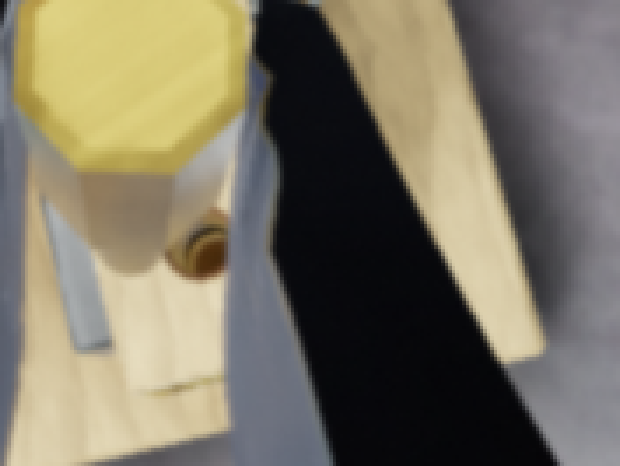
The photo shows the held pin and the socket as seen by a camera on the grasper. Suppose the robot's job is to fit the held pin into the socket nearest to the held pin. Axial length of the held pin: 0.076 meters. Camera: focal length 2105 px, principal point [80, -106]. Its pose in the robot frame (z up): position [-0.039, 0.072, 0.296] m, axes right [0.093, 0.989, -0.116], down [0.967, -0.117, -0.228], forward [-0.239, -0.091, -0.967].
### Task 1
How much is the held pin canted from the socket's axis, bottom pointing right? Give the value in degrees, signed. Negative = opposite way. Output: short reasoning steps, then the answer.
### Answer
Bottom at [131, 241]
50 mm back along its center line: [130, 141]
If it were straight, that would be at [54, 185]
The difference has a component of 75.7 px right
At about 16.3 px/mm, that's 75.7 / 16.3 = 4.6 mm
Its rear end leans asin(4.6 / 50) = 5° that way, so its bottom points left
Final answer: -5
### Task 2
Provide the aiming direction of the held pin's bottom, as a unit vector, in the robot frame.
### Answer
[0.04, -0.10, -0.99]
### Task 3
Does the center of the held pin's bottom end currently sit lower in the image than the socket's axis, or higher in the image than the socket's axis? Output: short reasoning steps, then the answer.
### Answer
Bottom at [131, 241], socket at [199, 241]
Gap along the axis ≈ 37.5 mm
Pushed straight in, it lands at [165, 266]
Its miss has a component of 25.3 px toward the bottom of the picture
Scale that way ≈ 10.02 px/mm
Offset = 25.3 / 10.02 = 2.5 mm
Final answer: Lower
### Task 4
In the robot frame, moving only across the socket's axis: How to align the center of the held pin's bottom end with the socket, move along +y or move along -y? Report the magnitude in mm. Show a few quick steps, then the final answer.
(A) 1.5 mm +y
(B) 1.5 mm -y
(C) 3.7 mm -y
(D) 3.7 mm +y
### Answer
Move right ≈ 3.5 mm, along [0.09, 1.00, 0.00]
Move toward the bottom of the picture ≈ -2.5 mm, along [1.00, -0.09, 0.00]
y: 3.5 × 1.0 + -2.5 × -0.09 = 3.7 mm
Final answer: D
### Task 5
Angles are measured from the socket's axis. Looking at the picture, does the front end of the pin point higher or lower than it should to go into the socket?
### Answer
lower
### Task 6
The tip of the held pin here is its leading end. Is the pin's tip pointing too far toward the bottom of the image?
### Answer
Yes
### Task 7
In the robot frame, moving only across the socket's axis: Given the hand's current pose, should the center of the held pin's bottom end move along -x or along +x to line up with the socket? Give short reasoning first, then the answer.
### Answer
Move right ≈ 3.5 mm, along [0.09, 1.00, 0.00]
Move toward the bottom of the picture ≈ -2.5 mm, along [1.00, -0.09, 0.00]
x: 3.5 × 0.09 + -2.5 × 1.0 = -2.2 mm
Final answer: -x
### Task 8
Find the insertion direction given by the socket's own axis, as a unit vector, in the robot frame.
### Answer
[0.00, 0.00, -1.00]
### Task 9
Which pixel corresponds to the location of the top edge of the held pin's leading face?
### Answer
[130, 205]
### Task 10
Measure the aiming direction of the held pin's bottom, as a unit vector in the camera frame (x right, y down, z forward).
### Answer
[0.02, 0.28, 0.96]
